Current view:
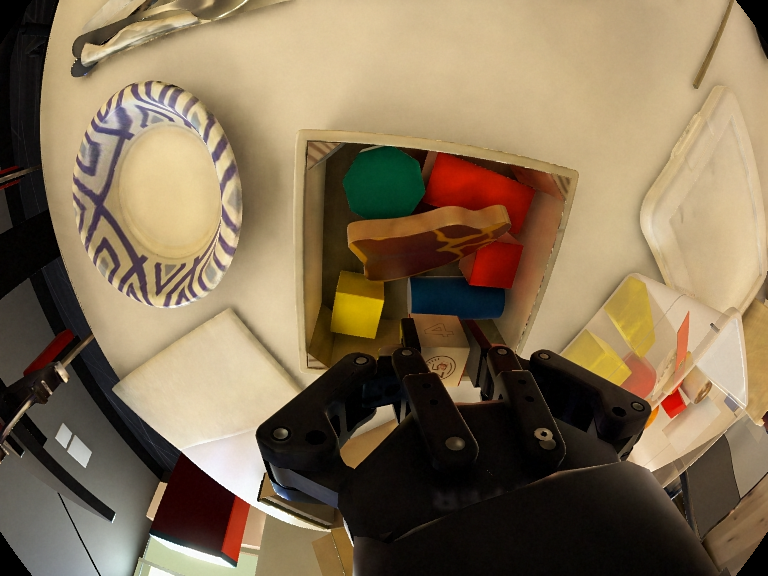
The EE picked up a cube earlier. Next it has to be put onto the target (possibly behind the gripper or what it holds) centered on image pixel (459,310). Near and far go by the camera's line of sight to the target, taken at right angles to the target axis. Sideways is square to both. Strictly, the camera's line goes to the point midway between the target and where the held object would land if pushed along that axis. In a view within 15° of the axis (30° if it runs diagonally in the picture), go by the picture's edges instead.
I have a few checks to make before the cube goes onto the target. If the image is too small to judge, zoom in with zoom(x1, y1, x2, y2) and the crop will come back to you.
zoom(280, 180, 580, 480)
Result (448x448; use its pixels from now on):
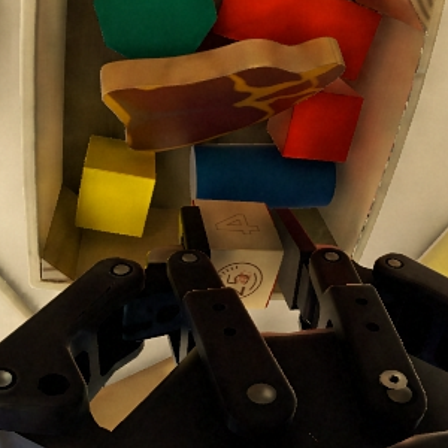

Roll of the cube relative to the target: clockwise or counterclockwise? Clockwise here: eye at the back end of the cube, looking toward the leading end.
Clockwise

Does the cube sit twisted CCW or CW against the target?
It sits twisted 6° CW.

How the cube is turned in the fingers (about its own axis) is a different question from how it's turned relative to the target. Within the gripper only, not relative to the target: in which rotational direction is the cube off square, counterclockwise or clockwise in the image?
Clockwise

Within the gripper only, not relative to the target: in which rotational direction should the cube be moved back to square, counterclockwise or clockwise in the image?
Counterclockwise

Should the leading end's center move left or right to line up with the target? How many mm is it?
22 mm right

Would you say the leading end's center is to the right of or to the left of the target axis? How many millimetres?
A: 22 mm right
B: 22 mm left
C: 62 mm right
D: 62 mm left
B

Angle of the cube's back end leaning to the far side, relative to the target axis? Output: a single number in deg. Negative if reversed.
2
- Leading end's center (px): (222, 230)
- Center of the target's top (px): (268, 194)
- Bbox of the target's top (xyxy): [195, 180, 337, 207]
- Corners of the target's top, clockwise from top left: (196, 184), (337, 180), (333, 202), (195, 207)
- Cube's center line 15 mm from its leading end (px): (229, 254)
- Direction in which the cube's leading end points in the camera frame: [-0.04, -0.49, 0.87]
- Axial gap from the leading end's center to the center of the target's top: 13 mm
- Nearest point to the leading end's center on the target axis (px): (276, 211)
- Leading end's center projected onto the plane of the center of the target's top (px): (218, 212)
